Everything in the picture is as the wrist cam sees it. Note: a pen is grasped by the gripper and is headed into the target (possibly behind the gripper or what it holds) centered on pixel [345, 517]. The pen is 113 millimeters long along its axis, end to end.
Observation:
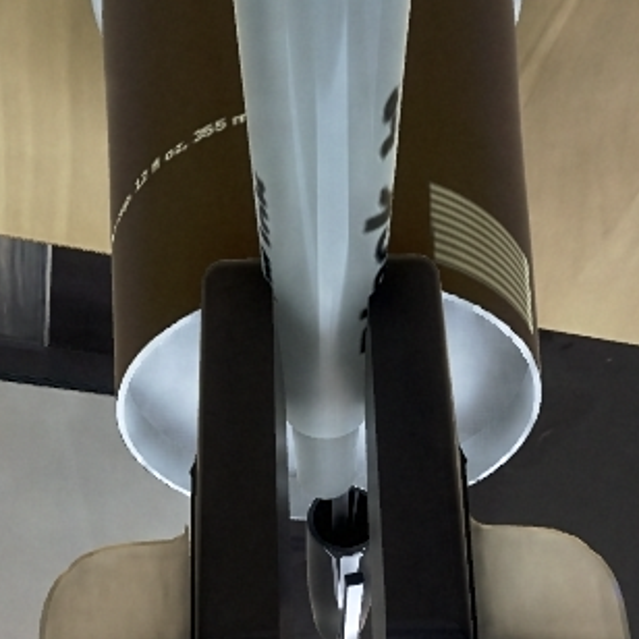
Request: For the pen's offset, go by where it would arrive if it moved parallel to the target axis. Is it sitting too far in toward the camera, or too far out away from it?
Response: Too far out away from it

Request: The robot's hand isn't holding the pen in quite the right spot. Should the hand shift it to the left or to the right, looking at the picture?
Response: It should shift it to the right.

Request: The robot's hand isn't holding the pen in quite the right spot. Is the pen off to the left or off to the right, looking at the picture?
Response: It's off to the left.

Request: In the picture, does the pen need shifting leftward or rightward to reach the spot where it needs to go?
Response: It needs shifting rightward.

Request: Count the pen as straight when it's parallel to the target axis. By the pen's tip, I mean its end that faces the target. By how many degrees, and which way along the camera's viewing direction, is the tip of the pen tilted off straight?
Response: 10.5° away from the camera
